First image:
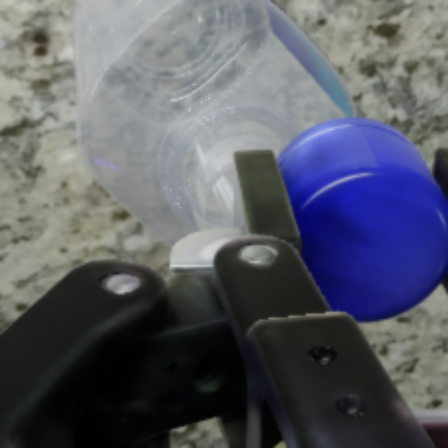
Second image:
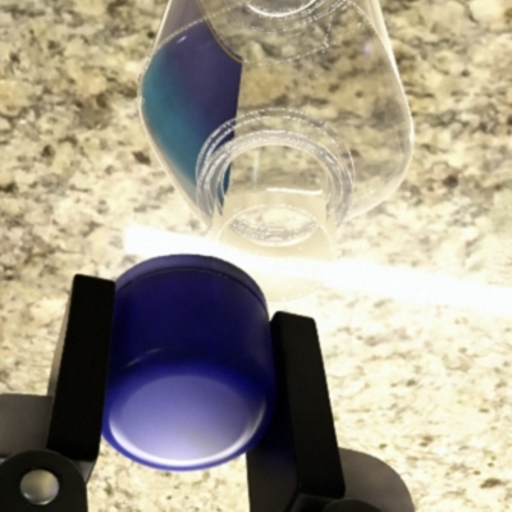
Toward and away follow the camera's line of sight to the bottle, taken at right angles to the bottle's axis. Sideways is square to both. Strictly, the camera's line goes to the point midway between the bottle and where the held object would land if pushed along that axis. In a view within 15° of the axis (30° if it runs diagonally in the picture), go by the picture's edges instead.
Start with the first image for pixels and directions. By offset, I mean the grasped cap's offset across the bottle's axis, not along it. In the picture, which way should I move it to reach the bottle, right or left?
left

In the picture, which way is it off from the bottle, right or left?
right

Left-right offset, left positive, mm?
-16 mm

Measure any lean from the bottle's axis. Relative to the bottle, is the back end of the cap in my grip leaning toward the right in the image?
No

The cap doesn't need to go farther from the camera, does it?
Yes, it does.

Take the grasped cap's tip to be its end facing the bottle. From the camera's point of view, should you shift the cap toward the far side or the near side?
The far side
